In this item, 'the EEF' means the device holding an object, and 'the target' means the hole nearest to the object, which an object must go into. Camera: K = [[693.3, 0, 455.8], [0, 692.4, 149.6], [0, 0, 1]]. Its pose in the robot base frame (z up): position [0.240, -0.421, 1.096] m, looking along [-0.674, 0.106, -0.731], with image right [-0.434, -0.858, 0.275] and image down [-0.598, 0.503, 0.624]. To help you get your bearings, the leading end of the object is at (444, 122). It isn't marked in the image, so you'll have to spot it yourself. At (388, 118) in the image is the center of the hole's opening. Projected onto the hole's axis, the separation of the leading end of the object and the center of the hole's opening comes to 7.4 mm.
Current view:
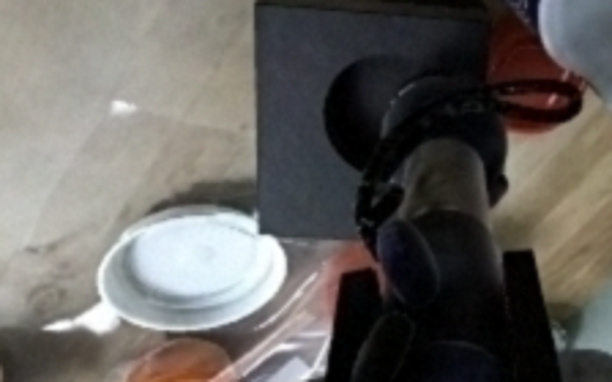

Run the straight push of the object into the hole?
Not yet. Swing the object's tail end 2 degrees nearer to the camera, pivoting on its leading end. Shift the object 20.9 mm to the left and 3.9 mm further from the camera. Then slide it straight in.

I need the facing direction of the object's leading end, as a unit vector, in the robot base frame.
[-0.38, -0.08, -0.92]

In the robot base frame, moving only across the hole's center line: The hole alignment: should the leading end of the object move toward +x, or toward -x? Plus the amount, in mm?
+x, 8.8 mm

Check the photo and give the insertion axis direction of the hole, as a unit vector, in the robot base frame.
[-0.42, -0.06, -0.90]

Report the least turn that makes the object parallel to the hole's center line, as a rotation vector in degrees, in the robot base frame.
[1, 3, 0]

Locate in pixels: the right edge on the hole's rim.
(453, 127)

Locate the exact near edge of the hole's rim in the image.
(396, 54)

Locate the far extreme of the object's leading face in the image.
(435, 174)

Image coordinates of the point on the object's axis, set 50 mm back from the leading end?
(445, 179)

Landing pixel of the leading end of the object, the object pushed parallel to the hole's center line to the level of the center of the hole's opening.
(444, 116)
